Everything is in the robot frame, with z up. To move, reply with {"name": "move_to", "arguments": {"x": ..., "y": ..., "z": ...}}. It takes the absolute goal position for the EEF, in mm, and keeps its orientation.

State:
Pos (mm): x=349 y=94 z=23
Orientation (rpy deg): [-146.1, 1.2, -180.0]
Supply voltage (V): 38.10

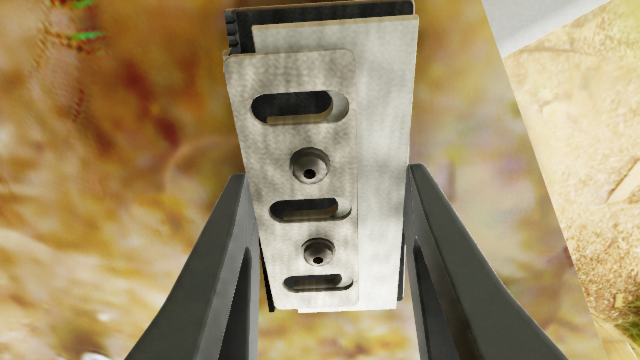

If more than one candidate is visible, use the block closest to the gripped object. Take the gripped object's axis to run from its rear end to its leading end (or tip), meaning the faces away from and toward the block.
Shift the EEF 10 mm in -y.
{"name": "move_to", "arguments": {"x": 349, "y": 84, "z": 23}}
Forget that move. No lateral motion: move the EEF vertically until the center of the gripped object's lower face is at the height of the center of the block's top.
{"name": "move_to", "arguments": {"x": 349, "y": 94, "z": 9}}
